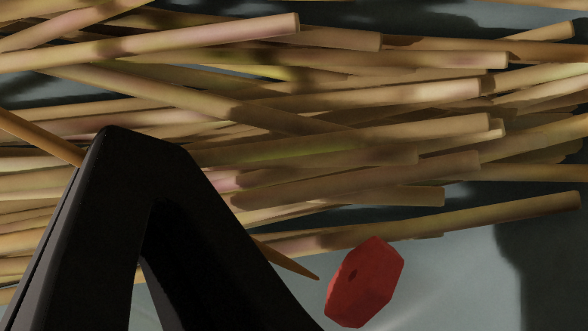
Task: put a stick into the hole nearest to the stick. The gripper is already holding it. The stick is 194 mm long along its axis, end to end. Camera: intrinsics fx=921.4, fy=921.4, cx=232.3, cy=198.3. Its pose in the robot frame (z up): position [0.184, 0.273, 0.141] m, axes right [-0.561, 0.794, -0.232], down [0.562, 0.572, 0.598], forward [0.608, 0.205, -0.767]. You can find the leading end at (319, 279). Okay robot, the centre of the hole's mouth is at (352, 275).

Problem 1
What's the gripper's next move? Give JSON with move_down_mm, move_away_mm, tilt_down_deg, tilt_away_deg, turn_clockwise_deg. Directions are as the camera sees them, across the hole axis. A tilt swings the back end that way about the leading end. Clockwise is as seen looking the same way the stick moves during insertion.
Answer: {"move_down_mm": -3.5, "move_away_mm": -2.9, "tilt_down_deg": -6, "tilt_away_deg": 6, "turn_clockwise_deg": 0}
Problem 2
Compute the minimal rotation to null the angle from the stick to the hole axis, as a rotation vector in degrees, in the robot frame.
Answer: [9, 0, -1]
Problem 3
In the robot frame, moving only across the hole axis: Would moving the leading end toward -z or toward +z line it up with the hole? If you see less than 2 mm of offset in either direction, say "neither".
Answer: neither
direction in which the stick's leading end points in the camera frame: [0.83, 0.44, 0.34]
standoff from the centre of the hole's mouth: 0.0030 m
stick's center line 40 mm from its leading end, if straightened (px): (108, 137)
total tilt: 9 degrees
